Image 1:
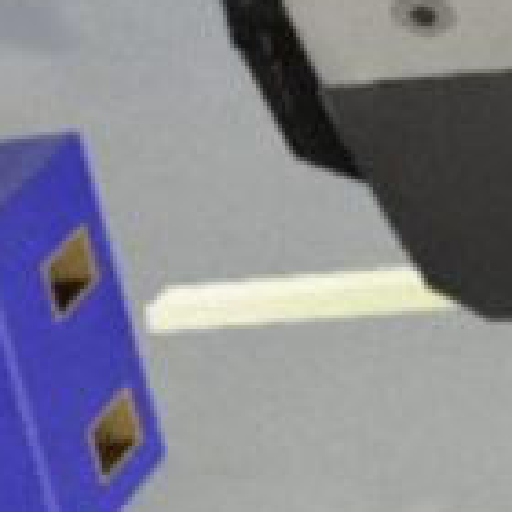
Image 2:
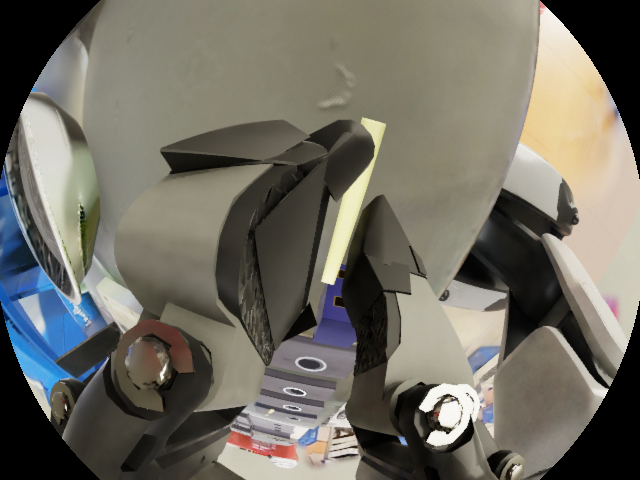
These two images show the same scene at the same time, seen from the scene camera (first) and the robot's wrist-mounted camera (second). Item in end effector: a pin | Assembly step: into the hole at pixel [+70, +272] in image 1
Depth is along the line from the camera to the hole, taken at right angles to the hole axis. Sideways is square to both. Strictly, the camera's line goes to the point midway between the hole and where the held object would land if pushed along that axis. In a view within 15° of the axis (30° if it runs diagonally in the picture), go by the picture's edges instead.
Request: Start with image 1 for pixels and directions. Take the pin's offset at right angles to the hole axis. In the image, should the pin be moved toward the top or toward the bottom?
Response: Top
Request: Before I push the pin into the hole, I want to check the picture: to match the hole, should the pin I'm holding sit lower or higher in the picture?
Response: higher
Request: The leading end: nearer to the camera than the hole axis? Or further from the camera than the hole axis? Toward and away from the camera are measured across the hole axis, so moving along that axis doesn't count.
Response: Further
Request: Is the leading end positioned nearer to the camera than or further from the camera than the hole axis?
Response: Further
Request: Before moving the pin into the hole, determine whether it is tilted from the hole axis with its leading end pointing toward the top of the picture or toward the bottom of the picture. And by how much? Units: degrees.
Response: Up, 1.3 deg
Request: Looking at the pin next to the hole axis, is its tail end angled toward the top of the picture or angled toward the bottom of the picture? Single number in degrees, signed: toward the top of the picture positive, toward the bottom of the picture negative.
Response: -1.3
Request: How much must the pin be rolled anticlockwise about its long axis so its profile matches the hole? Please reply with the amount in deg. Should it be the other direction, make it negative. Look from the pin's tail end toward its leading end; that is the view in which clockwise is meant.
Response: 5.4
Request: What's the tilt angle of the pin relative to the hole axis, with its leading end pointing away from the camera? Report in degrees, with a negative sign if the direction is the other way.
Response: -0.7
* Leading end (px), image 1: [160, 309]
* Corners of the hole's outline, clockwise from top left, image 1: [81, 228], [94, 277], [59, 316], [45, 267]
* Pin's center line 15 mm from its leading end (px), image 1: [340, 294]
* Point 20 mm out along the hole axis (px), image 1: [312, 244]
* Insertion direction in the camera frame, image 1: [-0.85, 0.07, 0.52]
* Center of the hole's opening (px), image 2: [343, 302]
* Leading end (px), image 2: [327, 281]
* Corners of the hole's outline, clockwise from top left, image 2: [335, 296], [353, 299], [352, 308], [334, 305]
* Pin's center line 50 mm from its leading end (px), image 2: [357, 180]
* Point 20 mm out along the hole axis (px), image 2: [356, 279]
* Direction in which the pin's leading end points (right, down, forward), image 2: [-0.13, 0.65, 0.75]
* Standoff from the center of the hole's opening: 2.5 mm
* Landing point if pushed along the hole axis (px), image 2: [326, 284]
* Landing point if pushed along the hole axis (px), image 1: [131, 312]
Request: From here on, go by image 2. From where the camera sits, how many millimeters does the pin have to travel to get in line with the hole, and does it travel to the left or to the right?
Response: 9.7 mm, to the right
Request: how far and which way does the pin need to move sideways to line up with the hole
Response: 9.7 mm right
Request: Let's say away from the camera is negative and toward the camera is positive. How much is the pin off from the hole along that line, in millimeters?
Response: -5.0 mm
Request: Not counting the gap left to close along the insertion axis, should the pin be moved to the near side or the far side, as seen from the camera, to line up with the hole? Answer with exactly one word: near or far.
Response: near
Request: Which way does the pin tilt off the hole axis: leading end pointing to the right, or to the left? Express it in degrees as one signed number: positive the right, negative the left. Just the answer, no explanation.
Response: 0.5
